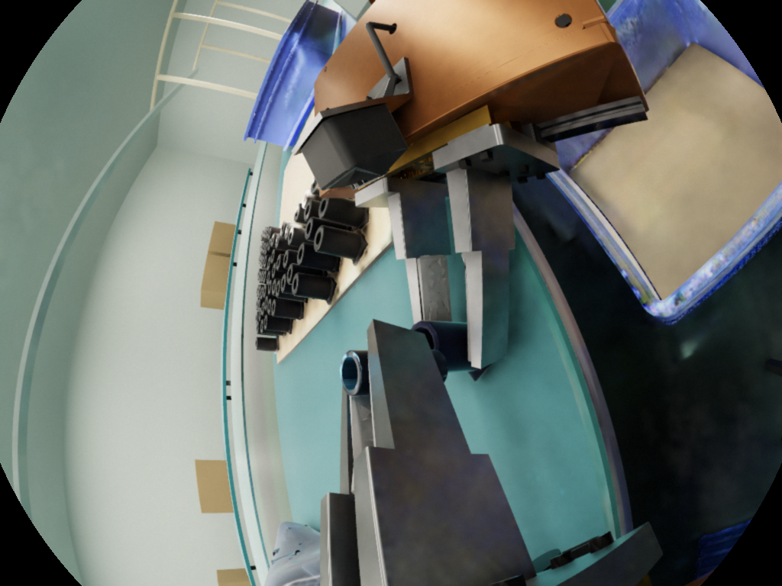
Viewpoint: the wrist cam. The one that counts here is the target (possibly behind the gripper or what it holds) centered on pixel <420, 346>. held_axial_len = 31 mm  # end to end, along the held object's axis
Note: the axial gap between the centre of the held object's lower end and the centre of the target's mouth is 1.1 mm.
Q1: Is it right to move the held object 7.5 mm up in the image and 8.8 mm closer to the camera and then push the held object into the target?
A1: No. That move goes the wrong way. Move the held object 7.5 mm up in the image and 8.8 mm farther from the camera. Then push it straight in.
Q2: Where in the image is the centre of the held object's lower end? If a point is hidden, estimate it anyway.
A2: (435, 368)
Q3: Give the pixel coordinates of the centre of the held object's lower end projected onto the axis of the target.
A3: (417, 346)
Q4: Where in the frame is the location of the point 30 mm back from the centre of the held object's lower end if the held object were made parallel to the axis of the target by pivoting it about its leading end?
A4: (352, 371)
